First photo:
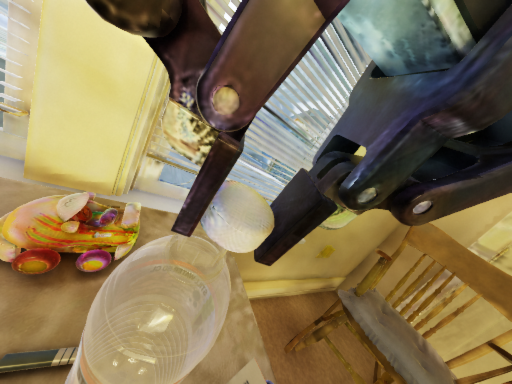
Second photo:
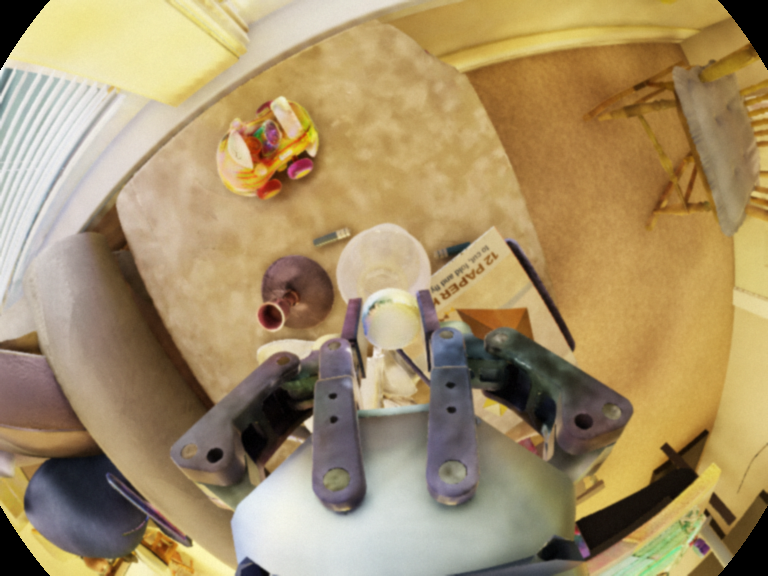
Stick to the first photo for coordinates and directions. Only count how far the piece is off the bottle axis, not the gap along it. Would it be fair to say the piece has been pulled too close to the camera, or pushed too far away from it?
pulled
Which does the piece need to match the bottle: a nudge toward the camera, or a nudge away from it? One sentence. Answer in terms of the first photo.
It needs a nudge away from the camera.
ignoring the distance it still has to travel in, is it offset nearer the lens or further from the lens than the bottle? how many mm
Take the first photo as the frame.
nearer the lens, 5.8 mm
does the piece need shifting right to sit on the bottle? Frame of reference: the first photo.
no
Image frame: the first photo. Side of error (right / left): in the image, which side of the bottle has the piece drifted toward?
Right
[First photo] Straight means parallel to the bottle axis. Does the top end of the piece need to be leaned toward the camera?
No
